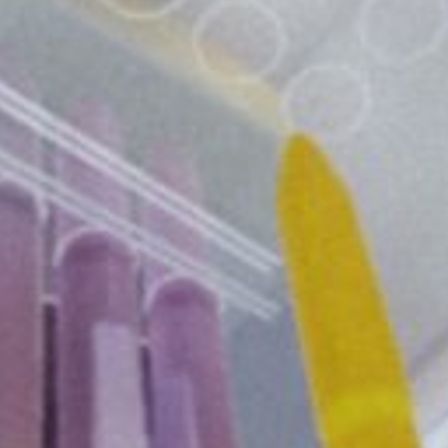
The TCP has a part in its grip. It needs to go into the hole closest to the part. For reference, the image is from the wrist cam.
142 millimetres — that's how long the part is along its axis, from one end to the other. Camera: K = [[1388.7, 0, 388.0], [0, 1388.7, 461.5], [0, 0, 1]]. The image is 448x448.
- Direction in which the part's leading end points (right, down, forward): [-0.21, -0.82, 0.54]
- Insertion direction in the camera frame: [-0.17, -0.71, 0.68]
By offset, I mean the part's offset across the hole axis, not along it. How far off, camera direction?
1.6 mm too far from the camera.
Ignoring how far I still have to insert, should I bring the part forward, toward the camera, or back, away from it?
I should bring it forward.
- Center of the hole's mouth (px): (325, 103)
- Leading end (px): (297, 137)
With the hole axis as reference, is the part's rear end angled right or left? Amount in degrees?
Right, 1°
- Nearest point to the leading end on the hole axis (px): (329, 119)
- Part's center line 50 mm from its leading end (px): (366, 412)
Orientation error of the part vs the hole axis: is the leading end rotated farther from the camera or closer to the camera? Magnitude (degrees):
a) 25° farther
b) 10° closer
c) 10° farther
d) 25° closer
b
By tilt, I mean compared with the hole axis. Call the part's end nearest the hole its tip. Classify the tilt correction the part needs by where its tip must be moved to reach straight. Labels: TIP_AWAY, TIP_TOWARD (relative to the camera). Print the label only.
TIP_AWAY
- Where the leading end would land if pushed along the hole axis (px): (293, 121)
